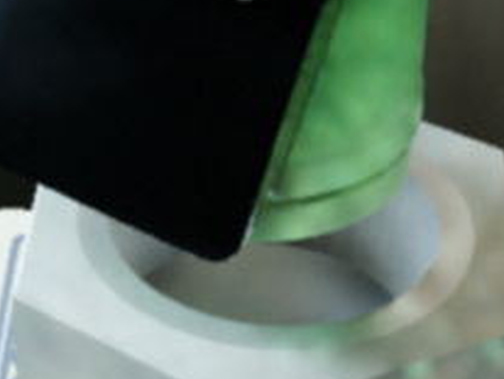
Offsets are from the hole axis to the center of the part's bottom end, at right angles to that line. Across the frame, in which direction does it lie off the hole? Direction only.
left

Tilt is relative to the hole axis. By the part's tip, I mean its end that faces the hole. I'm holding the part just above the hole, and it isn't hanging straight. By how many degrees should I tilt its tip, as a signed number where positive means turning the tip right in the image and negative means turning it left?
-2°

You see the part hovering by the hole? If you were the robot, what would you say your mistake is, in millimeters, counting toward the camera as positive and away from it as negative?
-1.5 mm
